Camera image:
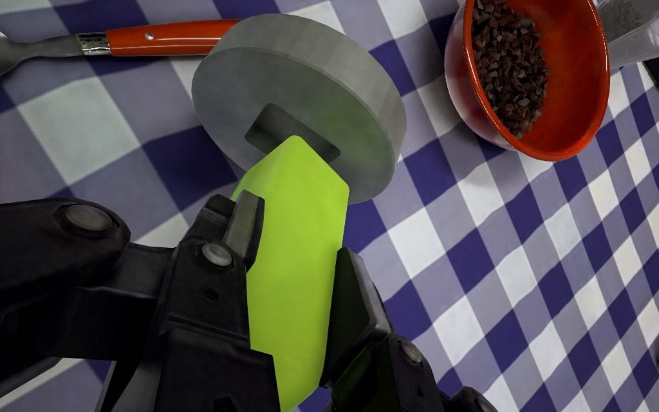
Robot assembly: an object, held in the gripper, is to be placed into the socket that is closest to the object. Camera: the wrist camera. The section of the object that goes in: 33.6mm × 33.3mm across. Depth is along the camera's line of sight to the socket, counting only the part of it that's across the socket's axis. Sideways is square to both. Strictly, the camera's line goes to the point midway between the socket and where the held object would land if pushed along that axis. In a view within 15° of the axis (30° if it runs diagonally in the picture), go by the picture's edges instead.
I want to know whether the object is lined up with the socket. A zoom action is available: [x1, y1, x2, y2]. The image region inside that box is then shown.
[160, 22, 550, 412]
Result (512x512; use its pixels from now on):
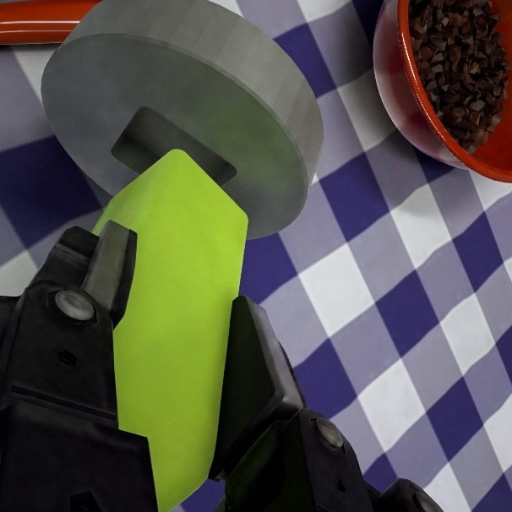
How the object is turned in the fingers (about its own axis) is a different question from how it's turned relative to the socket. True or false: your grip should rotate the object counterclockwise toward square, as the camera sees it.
True
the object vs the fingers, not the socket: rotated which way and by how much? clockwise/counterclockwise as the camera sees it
clockwise, 13°
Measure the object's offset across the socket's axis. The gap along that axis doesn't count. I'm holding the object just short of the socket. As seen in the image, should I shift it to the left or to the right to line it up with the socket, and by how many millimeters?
To the left, 9.4 mm
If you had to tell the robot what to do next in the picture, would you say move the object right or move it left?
I'd say move it left.
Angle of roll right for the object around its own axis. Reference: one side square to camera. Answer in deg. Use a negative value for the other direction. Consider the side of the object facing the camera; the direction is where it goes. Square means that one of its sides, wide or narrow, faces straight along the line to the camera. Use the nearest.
29
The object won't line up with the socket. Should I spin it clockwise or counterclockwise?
Spin it 11° counterclockwise.
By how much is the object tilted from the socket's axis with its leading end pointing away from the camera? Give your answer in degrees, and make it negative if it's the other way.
25
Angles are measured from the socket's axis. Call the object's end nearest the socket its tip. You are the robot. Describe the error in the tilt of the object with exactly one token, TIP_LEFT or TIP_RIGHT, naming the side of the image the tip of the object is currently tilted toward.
TIP_LEFT
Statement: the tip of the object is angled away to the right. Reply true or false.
false
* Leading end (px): [180, 207]
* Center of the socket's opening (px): [170, 161]
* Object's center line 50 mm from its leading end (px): [137, 328]
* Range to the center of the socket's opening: 15.0 cm
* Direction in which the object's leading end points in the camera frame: [0.13, -0.62, 0.77]
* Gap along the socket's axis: 12.6 mm
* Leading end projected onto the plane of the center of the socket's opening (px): [194, 177]
